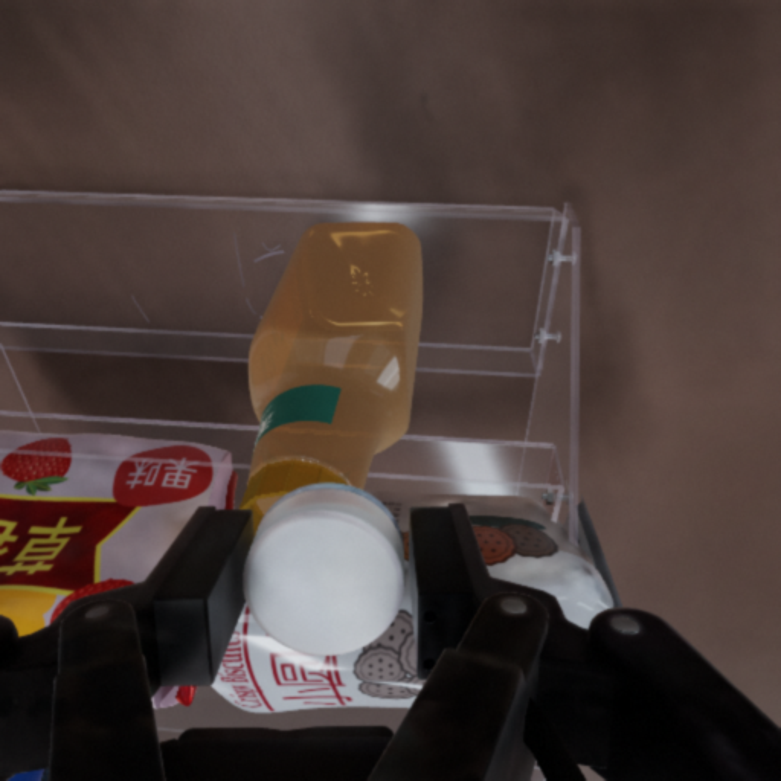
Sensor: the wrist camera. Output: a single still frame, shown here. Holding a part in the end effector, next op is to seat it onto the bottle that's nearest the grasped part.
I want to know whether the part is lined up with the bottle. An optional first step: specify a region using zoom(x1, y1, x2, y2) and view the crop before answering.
zoom(200, 350, 580, 730)
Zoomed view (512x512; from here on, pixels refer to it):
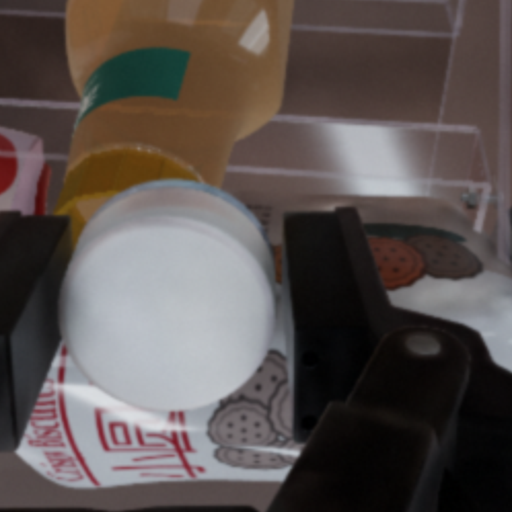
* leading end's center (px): [174, 272]
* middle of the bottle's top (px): [125, 244]
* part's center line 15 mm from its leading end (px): [167, 313]
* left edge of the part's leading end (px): [75, 250]
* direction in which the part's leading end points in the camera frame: [-0.02, -0.23, 0.97]
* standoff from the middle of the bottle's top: 13.3 mm
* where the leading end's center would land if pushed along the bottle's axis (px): [185, 220]
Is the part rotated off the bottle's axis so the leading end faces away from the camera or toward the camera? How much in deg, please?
away, 25°
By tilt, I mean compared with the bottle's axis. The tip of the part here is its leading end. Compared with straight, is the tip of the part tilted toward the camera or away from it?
The tip is tilted 25° away from the camera.
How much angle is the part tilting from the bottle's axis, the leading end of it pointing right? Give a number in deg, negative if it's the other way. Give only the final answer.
0
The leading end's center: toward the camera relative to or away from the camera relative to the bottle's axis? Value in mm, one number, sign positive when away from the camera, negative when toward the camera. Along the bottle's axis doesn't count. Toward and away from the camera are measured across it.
-12.1
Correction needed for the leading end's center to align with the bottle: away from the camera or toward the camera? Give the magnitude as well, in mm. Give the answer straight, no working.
away, 12.1 mm
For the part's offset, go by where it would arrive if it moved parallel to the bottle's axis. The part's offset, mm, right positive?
11.1 mm
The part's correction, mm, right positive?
-11.1 mm
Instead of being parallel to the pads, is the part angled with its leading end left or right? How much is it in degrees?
0°
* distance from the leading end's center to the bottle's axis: 16.4 mm
